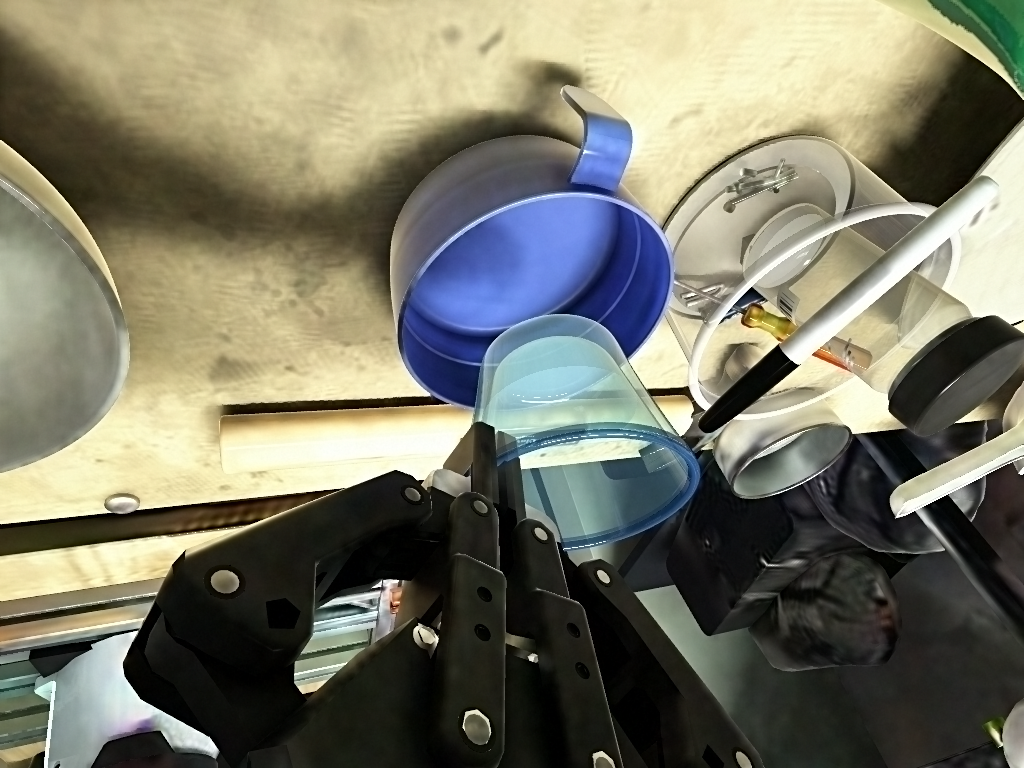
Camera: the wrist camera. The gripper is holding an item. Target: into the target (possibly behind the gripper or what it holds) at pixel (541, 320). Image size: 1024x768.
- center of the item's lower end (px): (548, 358)
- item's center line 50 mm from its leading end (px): (571, 471)
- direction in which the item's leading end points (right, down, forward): [-0.12, -0.79, 0.61]
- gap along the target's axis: 6.8 mm
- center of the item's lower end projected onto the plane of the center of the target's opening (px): (543, 346)

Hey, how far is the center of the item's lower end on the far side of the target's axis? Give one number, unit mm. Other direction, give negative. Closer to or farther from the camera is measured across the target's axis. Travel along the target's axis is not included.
14.1

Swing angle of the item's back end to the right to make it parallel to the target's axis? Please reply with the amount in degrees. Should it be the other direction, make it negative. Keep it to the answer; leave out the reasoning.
9.4

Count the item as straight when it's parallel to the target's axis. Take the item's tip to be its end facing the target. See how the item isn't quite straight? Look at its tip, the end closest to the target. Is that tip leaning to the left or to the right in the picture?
Right
